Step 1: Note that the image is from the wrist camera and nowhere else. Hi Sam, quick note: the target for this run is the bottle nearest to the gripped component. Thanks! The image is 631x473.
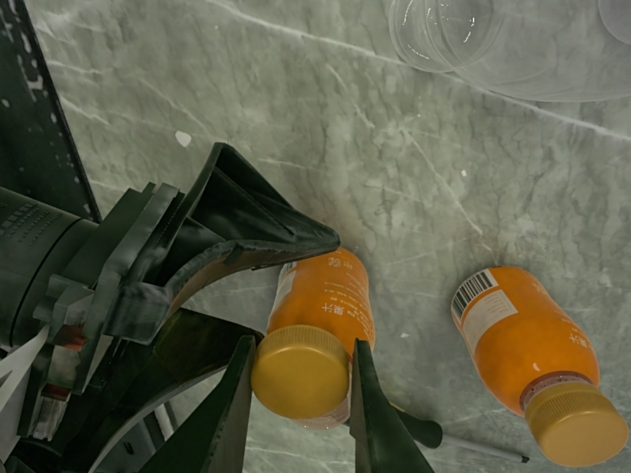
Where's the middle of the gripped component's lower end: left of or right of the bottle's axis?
left

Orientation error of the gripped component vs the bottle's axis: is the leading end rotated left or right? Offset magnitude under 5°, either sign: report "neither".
neither

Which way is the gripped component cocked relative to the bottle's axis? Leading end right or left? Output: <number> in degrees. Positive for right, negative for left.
-1

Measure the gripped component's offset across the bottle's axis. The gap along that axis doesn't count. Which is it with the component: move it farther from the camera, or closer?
Move it farther from the camera, 31.7 mm.

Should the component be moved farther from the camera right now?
Yes

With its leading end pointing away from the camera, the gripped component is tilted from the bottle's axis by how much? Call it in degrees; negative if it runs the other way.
+1

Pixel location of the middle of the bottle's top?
(317, 405)

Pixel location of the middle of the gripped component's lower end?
(301, 363)

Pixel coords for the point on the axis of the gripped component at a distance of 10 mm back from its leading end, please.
(300, 380)

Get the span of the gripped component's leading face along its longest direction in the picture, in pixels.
94 px

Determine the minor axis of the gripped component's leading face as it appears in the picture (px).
73 px

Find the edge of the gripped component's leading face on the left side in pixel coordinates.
(254, 359)

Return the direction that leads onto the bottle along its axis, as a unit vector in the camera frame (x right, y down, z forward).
[0.05, -0.42, 0.90]

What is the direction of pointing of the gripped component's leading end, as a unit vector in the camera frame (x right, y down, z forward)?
[0.03, -0.41, 0.91]

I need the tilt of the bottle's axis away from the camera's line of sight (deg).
49°

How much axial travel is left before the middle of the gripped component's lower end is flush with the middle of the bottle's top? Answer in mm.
6.2 mm

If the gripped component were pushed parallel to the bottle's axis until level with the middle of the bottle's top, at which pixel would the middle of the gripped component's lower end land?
(302, 352)

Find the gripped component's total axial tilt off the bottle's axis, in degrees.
1°
